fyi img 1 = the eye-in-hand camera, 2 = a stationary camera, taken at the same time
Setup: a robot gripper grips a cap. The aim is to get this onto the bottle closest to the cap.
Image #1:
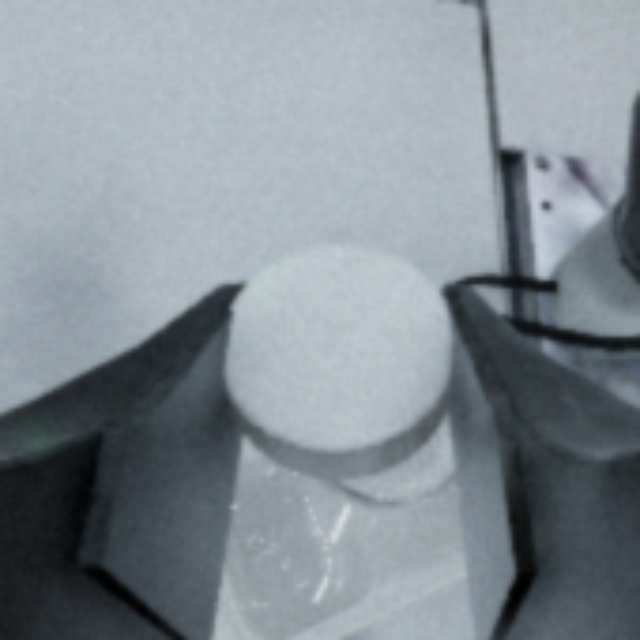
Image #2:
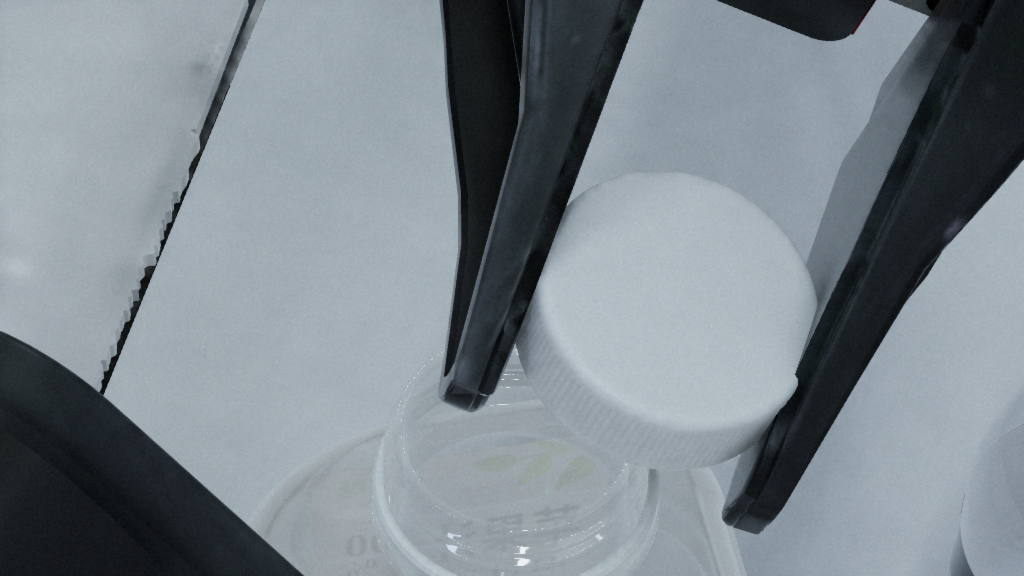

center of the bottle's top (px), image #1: [403, 396]
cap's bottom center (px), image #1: [341, 372]
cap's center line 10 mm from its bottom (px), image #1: [338, 345]
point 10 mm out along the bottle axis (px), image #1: [417, 379]
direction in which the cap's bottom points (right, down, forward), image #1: [0.02, 0.52, 0.86]
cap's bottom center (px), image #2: [654, 338]
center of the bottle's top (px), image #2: [517, 428]
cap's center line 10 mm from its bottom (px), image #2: [676, 303]
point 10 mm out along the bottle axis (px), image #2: [518, 385]
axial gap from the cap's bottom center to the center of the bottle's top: 21.3 mm
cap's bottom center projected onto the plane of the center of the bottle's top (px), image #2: [646, 431]
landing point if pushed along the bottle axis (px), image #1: [318, 408]
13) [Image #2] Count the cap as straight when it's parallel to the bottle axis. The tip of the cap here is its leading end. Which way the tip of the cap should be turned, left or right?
It should be turned to the right.
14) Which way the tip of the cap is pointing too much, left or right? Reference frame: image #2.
It points too much to the left.
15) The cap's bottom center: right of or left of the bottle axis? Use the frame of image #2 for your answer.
right
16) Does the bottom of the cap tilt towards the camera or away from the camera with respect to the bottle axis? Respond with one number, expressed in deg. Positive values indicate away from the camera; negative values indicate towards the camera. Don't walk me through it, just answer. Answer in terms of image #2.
9
